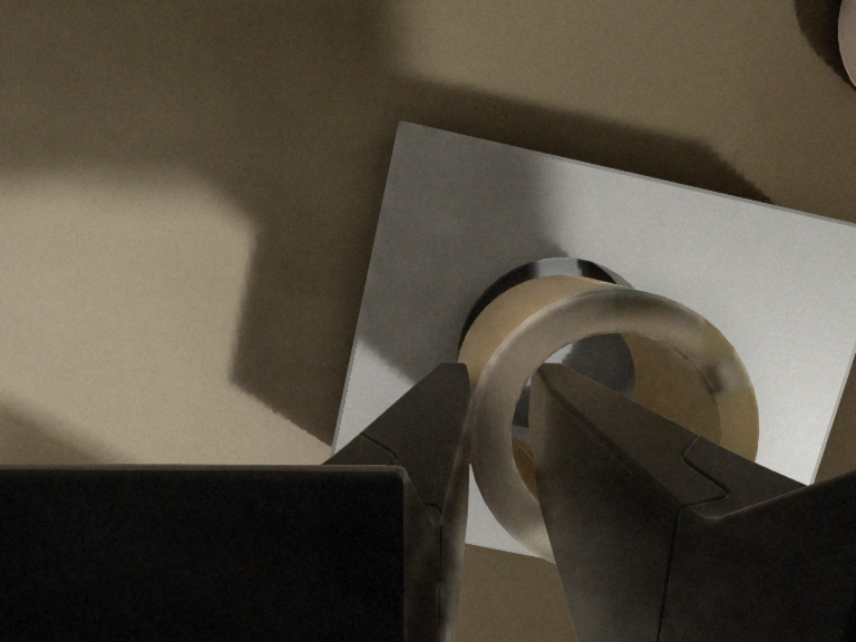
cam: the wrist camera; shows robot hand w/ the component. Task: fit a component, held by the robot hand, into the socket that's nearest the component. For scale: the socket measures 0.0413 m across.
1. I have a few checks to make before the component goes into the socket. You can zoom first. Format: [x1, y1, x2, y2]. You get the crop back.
[290, 240, 680, 630]
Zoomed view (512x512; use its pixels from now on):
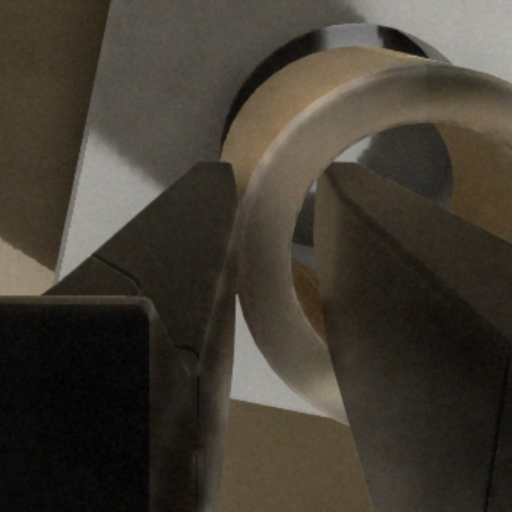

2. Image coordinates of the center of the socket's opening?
(353, 156)

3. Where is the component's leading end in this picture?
(355, 184)

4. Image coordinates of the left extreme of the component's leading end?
(217, 184)

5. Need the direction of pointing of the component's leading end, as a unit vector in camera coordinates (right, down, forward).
[-0.01, -0.11, 0.99]

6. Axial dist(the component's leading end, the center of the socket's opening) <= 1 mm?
no

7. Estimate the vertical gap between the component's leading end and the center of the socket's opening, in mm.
11.5 mm

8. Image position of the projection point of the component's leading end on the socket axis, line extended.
(368, 174)

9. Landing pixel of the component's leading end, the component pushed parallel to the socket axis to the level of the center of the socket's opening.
(341, 165)

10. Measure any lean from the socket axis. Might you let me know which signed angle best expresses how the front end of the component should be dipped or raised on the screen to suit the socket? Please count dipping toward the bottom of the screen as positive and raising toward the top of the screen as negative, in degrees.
-4°

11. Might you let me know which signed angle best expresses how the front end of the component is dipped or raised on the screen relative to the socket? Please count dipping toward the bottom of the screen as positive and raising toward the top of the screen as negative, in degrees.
+4°

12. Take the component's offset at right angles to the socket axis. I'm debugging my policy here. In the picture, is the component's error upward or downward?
Downward

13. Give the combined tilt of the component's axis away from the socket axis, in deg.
4°
